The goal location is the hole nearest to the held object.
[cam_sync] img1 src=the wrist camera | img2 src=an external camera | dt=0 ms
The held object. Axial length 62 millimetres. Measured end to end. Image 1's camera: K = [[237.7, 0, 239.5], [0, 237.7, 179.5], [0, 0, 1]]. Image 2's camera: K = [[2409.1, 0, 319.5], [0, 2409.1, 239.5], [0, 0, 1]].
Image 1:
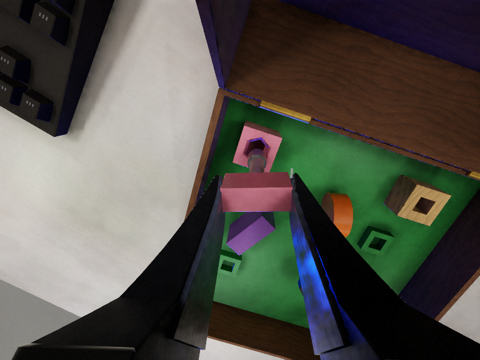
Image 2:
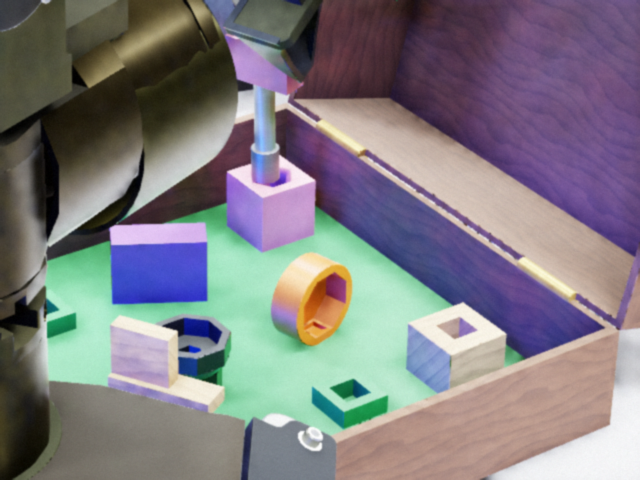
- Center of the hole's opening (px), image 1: [256, 150]
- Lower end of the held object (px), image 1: [256, 156]
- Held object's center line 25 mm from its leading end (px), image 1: [256, 169]
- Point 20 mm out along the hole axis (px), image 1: [256, 159]
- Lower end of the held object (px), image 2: [265, 177]
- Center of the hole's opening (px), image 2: [271, 175]
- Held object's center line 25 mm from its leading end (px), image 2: [264, 122]
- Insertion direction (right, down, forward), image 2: [-0.02, 0.86, 0.51]
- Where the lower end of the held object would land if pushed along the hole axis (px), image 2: [265, 179]
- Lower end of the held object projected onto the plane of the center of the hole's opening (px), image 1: [256, 156]
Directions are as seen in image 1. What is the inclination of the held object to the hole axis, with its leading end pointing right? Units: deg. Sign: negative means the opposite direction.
0
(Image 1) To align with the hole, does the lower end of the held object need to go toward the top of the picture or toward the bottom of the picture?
Up
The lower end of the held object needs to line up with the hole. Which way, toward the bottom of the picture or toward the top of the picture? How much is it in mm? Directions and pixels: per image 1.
4 mm up
